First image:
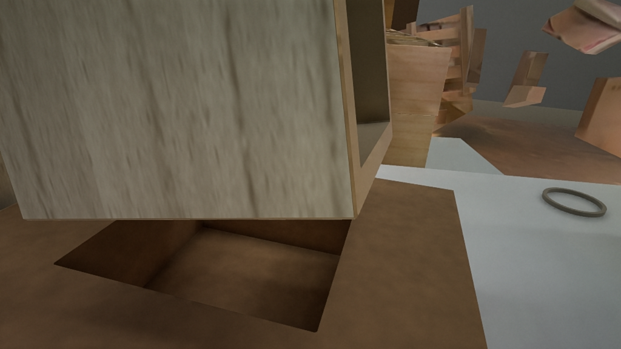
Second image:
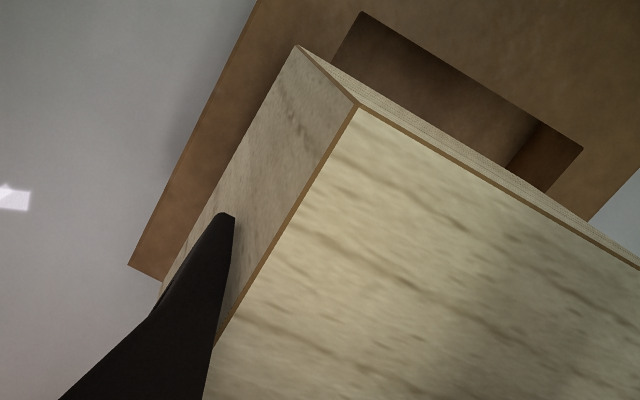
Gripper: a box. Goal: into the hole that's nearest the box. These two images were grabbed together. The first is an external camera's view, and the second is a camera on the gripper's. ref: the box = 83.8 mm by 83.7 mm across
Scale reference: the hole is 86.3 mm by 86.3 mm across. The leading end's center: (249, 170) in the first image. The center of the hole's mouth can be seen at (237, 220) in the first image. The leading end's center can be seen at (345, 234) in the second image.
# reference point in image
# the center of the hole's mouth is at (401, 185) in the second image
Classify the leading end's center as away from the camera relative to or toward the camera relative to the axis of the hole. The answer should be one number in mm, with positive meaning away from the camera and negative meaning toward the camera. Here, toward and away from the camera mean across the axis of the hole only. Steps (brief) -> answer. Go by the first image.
The first image: leading end at (249, 170), hole at (237, 220)
The second image: leading end at (345, 234), hole at (401, 185)
Let g be the gap along the axis, d the offset away from the first image's camera, and s the offset to the right in the first image
s ≈ 4.4 mm
In the first image it looks 15.7 mm out along the axis: 0.85 g + 0.53 d - 0.01 s = 15.7
In the second image it looks -18.6 mm across the axis (right is positive): 0.98 d - 0.22 s = -18.6
Solving: g = 29.7 mm, d = -18.0 mm
So: -18.0
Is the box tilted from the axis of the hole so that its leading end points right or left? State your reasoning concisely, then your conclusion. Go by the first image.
Leading end at (249, 170)
30 mm back along its center line: (232, 73)
If it were straight, that would be at (247, 74)
The difference has a component of 14.7 px left
At about 3.5 px/mm, that's 14.7 / 3.5 = 4.2 mm
Its back end leans asin(4.2 / 30) = 8° that way, so its leading end points right
So: right
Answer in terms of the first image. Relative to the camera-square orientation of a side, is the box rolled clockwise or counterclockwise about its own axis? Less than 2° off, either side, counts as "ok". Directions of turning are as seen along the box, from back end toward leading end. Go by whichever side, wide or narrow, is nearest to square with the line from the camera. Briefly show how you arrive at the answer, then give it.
Across its leading end, its midline runs from (142, 175) to (381, 163)
Square to the camera, that would run from (109, 192) to (373, 150)
So it's rolled about 28° clockwise
So: clockwise
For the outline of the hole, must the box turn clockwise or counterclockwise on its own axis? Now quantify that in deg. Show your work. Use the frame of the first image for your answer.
Across its leading end, its midline runs from (142, 175) to (381, 163)
Matched to the hole, that would run from (140, 176) to (382, 162)
So it's rolled about 1° clockwise
So: counterclockwise, 1°
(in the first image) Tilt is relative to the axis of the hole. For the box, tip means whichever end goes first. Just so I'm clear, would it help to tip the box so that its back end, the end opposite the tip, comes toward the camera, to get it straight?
Yes
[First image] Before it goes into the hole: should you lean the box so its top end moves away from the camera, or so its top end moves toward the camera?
toward
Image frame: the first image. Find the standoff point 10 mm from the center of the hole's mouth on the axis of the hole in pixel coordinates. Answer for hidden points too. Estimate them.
(237, 198)
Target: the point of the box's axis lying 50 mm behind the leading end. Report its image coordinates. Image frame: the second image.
(384, 322)
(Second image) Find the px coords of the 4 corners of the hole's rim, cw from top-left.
(360, 9), (584, 148), (433, 320), (239, 218)
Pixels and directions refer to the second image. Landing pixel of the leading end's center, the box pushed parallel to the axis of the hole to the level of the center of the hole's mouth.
(349, 190)
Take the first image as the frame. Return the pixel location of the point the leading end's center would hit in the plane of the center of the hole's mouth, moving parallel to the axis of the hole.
(250, 247)
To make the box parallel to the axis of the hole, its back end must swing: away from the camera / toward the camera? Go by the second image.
away
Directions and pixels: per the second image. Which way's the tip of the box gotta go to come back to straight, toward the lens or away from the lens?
Toward
